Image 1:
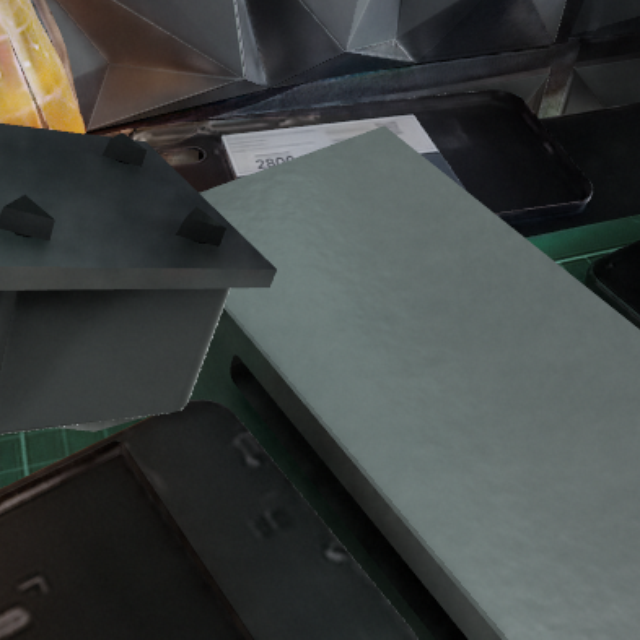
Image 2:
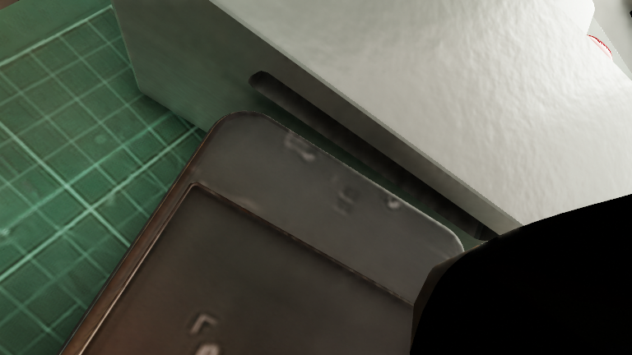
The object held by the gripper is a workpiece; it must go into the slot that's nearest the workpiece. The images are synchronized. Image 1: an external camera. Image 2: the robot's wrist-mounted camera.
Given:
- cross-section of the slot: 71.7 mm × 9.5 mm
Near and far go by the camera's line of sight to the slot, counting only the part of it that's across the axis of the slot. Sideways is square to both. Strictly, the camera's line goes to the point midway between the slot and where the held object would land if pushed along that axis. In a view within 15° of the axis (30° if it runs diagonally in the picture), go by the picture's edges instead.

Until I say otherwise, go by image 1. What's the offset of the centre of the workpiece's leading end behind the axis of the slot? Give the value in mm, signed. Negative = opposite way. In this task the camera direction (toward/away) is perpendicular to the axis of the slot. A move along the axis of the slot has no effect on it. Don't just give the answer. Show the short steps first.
Image 1: leading end at (319, 515), slot at (344, 505)
Image 2: leading end at (361, 173), slot at (385, 167)
Let g be the gap along the axis, d the offset away from image 1's camera, and s the offset downward in image 1
s ≈ -0.7 mm
In image 1 it looks 4.4 mm out along the axis: 0.93 g + 0.36 d = 4.4
In image 2 it looks -4.7 mm across the axis (right is positive): -0.75 d + 0.66 s = -4.7
Solving: g = 2.5 mm, d = 5.7 mm
Answer: 5.7
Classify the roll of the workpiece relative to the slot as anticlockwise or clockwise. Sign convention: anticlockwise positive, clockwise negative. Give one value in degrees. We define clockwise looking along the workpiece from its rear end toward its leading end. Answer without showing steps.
5
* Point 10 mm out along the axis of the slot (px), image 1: (293, 536)
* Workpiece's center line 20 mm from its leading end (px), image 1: (215, 577)
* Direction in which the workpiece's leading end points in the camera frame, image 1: [0.82, -0.39, 0.42]
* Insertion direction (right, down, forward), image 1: [0.82, -0.38, 0.43]
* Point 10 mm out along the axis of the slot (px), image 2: (368, 205)
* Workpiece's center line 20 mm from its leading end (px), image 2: (323, 249)
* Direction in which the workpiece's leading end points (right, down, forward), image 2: [0.45, -0.84, 0.30]
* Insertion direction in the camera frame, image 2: [0.45, -0.84, 0.30]
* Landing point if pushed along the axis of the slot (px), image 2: (365, 164)
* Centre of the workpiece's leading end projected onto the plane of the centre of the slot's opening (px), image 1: (331, 508)
